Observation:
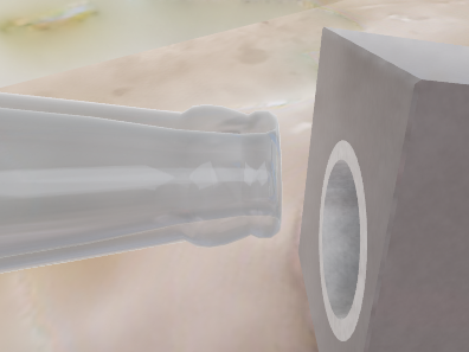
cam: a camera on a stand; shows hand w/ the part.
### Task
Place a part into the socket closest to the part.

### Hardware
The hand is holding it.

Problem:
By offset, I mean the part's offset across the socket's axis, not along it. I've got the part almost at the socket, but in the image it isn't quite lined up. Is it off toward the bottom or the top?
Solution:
top
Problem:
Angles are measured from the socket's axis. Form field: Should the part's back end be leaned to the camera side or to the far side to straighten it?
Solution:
The back end should be leaned 3° to the camera side.
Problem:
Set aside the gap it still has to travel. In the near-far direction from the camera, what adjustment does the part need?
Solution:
Move it farther from the camera.
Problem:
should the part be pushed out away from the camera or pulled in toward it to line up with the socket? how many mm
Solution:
pushed out away from the camera, 2.0 mm
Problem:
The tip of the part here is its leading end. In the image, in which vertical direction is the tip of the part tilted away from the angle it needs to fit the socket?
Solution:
Up
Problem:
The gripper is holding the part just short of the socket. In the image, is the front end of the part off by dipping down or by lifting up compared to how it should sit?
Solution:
up
